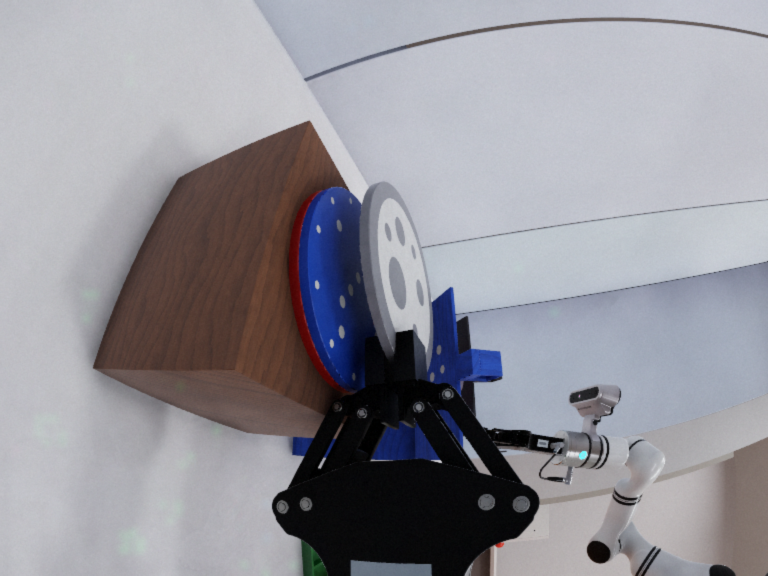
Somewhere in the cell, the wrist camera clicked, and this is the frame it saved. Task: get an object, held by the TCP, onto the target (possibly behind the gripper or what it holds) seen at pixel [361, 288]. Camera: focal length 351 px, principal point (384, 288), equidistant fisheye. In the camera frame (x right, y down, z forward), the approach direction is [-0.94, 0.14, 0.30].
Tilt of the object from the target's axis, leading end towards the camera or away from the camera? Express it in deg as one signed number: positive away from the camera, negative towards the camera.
+1
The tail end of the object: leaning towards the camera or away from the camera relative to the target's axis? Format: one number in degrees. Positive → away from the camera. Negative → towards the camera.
-1
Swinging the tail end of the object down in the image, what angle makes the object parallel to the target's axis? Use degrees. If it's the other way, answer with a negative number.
+1
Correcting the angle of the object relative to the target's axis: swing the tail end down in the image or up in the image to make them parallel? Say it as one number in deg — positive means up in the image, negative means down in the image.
-1
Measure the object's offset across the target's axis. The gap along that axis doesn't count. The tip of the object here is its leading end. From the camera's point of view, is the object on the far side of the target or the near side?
The far side
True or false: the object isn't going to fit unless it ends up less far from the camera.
True
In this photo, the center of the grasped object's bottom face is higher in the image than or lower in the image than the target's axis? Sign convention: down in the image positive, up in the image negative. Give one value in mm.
-0.6
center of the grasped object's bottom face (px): (400, 280)
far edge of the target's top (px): (389, 283)
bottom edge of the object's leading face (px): (417, 376)
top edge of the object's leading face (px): (382, 185)
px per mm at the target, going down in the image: 2.2
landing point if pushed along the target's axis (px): (369, 285)
